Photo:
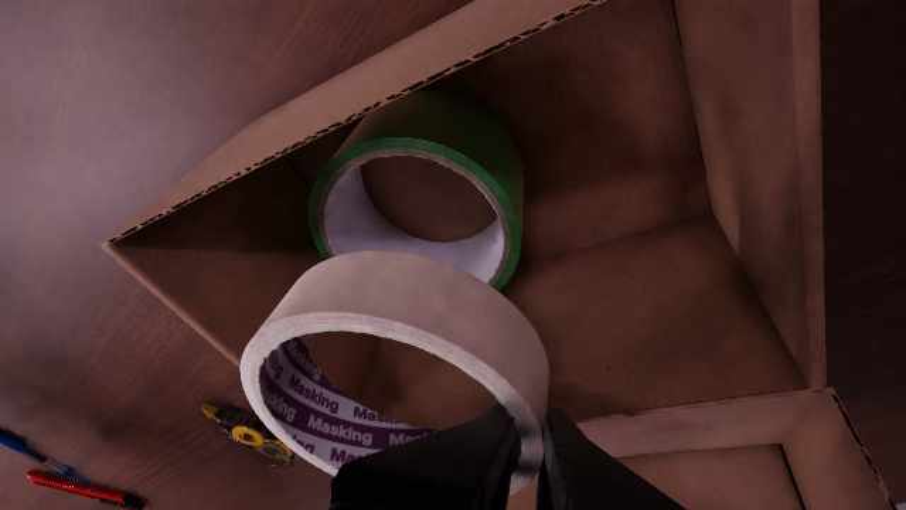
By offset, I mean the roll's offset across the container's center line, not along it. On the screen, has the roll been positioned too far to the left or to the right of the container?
It has been positioned too far to the left.
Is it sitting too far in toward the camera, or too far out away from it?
Too far out away from it
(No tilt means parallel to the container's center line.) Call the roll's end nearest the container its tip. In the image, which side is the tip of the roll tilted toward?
Right
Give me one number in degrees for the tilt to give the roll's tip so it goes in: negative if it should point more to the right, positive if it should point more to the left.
+5°
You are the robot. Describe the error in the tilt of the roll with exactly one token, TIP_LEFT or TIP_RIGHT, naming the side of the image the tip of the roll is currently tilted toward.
TIP_RIGHT
